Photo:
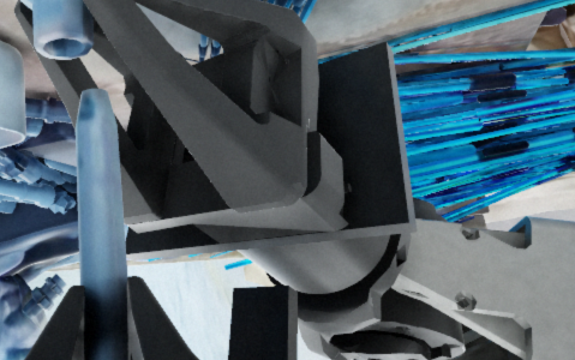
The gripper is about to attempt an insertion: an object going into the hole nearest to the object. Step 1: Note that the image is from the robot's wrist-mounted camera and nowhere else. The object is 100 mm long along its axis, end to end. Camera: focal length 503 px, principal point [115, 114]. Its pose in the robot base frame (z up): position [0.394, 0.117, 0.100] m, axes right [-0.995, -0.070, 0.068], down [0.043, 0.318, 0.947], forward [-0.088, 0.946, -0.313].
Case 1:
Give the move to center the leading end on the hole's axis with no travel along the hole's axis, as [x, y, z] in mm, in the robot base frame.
[7.1, -2.4, 0.0]
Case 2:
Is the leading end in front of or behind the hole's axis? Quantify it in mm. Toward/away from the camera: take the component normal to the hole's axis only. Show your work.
Leading end at [94, 93], hole at [64, 47]
Gap along the axis ≈ 11.7 mm
Pushed straight in, it lands at [91, 51]
Its miss has a component of 4.4 px away from the viewer
Scale that way ≈ 1.71 px/mm
Offset = 4.4 / 1.71 = 2.6 mm
Final answer: Behind, 2.6 mm
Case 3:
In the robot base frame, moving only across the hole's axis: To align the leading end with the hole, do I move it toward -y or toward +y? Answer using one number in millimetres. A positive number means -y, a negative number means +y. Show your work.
Move to the right ≈ -7.1 mm, along [-1.00, -0.02, 0.00]
Move away from the viewer ≈ -2.6 mm, along [-0.02, 1.00, 0.00]
y: -7.1 × -0.02 + -2.6 × 1.0 = -2.5 mm
Final answer: 2.5
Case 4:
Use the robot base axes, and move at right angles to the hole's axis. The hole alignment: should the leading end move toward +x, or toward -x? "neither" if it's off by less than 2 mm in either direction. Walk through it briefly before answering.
Move to the right ≈ -7.1 mm, along [-1.00, -0.02, 0.00]
Move away from the viewer ≈ -2.6 mm, along [-0.02, 1.00, 0.00]
x: -7.1 × -1.0 + -2.6 × -0.02 = 7.2 mm
Final answer: +x
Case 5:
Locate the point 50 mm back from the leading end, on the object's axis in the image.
[105, 304]
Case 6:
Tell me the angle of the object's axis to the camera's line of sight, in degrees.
69 degrees
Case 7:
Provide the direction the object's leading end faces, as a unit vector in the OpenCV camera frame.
[-0.06, -0.94, 0.32]
